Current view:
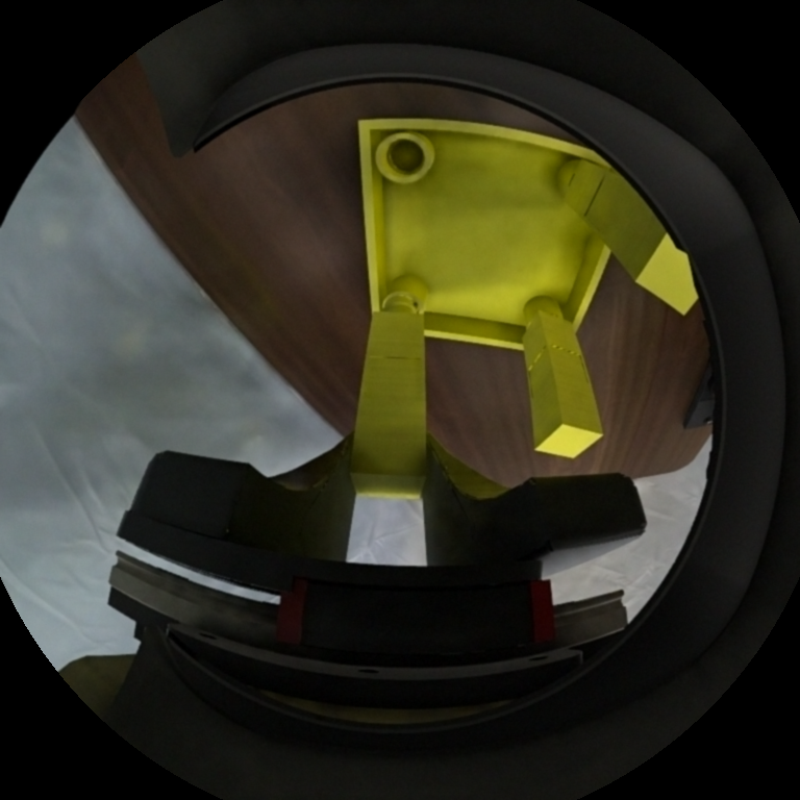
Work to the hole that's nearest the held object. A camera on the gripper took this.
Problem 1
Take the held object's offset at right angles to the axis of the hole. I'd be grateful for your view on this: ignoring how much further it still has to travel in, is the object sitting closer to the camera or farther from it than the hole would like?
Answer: closer
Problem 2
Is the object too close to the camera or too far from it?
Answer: Too close
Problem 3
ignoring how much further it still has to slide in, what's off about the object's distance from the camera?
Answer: it's too close
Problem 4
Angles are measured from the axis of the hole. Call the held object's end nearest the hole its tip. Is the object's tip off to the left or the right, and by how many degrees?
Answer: The left, 8°
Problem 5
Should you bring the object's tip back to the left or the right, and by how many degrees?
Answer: The right, 8°
